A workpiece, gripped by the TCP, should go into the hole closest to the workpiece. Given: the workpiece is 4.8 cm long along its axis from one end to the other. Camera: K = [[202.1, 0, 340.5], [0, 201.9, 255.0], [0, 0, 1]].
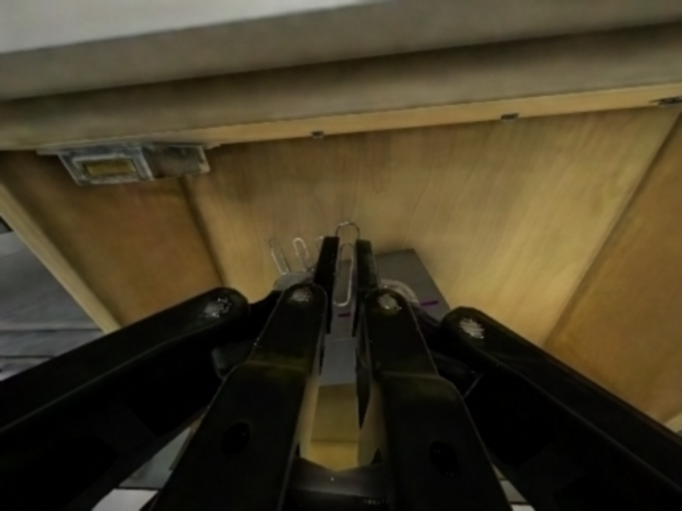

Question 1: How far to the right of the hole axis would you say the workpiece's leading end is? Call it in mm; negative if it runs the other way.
-3
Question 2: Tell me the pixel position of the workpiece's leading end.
[339, 305]
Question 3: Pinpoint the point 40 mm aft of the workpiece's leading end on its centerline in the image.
[346, 238]
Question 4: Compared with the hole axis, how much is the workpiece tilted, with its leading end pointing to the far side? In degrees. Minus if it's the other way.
4.0
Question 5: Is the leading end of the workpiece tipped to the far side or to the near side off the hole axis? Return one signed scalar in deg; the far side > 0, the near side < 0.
4.0
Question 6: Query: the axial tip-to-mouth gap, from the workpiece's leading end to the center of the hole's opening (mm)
14 mm
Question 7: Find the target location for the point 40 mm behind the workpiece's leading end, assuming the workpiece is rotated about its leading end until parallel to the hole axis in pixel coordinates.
[319, 240]
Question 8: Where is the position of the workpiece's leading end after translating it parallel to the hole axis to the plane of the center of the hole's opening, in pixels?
[345, 324]
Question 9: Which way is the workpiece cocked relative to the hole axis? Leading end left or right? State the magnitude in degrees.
left, 16.9 degrees
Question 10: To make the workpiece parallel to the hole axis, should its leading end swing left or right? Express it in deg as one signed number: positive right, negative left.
16.9
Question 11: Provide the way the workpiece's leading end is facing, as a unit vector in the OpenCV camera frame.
[-0.08, 0.88, 0.48]
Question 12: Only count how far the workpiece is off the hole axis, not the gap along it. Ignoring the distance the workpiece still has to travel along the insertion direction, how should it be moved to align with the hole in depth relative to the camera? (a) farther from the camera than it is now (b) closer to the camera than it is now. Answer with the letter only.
a
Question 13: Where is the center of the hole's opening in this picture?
[347, 314]
